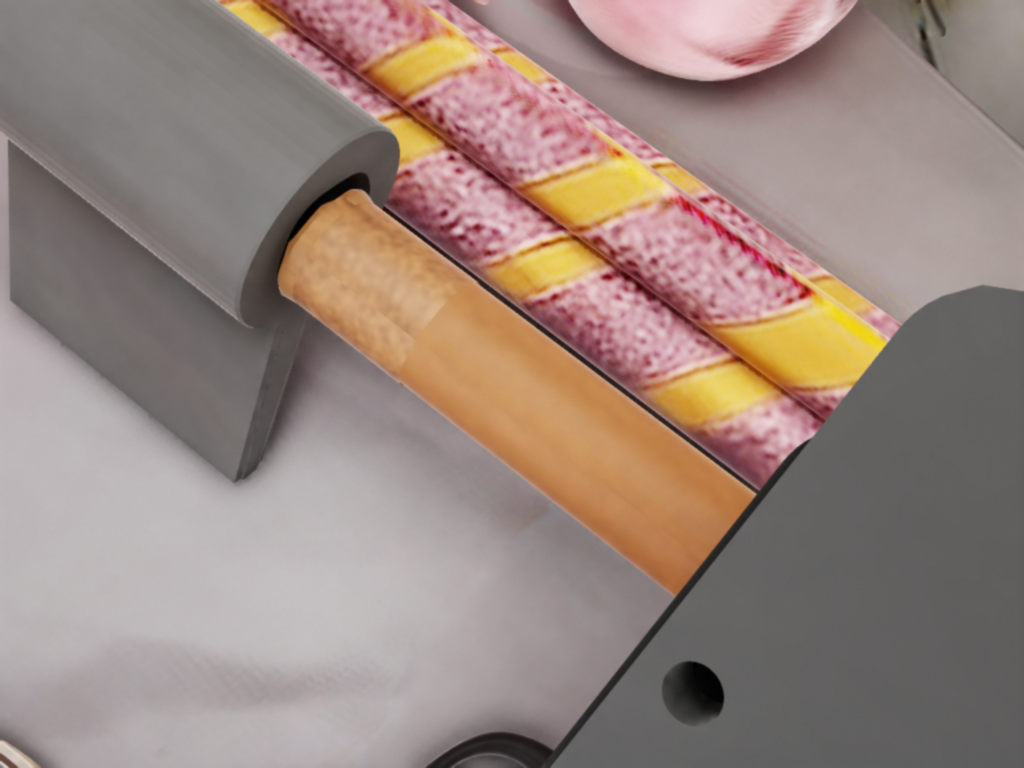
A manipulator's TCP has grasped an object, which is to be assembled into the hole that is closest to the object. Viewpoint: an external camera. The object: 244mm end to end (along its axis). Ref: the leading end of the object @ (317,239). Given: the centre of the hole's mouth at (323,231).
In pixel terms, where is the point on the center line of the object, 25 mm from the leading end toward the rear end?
(452,342)
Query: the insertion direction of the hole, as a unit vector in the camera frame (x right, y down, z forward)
[-0.78, -0.60, 0.15]
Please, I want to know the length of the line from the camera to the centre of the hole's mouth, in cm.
18.3 cm
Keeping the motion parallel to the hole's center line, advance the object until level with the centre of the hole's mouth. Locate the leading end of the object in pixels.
(313,236)
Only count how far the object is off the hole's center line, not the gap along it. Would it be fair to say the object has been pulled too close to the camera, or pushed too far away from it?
pulled
